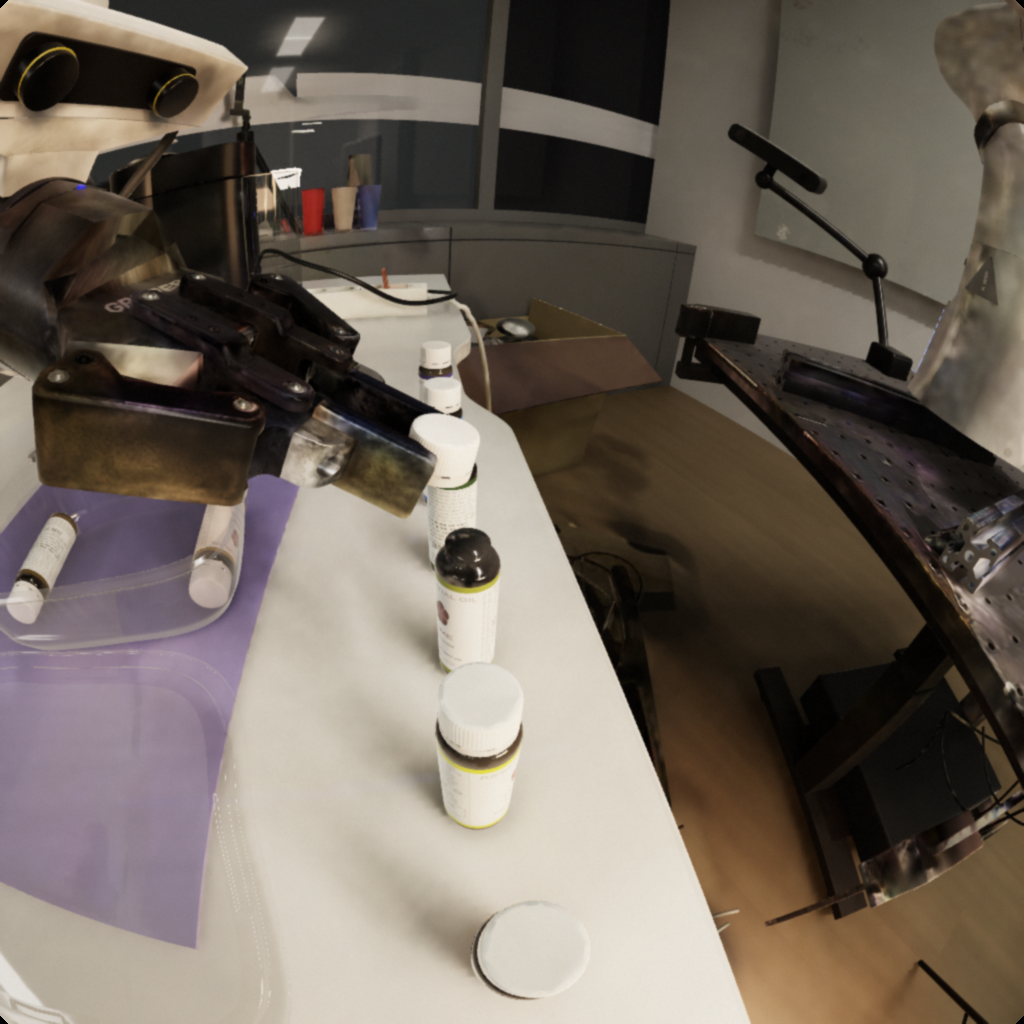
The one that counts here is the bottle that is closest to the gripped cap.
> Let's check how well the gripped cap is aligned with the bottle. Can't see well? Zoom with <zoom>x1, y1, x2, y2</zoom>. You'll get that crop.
<zoom>330, 400, 520, 590</zoom>
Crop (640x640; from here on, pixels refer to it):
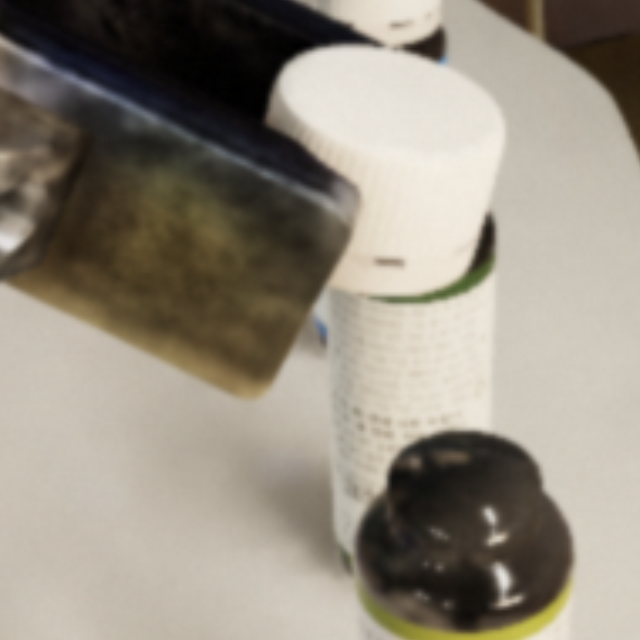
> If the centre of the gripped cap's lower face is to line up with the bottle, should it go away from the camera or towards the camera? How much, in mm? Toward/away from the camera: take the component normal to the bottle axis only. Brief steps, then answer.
Lower end at (360, 228), bottle at (464, 478)
Gap along the axis ≈ 30.6 mm
Pushed straight on, it lands at (366, 483)
Its miss has a component of 5.0 px towards the camera
Scale that way ≈ 6.31 px/mm
Offset = 5.0 / 6.31 = 0.8 mm
=> 0.8 mm away
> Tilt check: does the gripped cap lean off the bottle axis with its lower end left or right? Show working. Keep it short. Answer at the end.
Lower end at (360, 228)
10 mm back along its center line: (383, 135)
If it were straight, that would be at (359, 132)
The difference has a component of 24.2 px right
At about 11.28 px/mm, that's 24.2 / 11.28 = 2.1 mm
Its top leans asin(2.1 / 10) = 12° that way, so its lower end points left
=> Left
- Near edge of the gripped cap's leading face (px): (356, 294)
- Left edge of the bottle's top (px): (386, 478)
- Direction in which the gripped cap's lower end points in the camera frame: [-0.28, 0.78, 0.56]
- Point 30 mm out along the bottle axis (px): (470, 230)
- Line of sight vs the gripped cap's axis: 58 degrees
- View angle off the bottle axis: 50 degrees
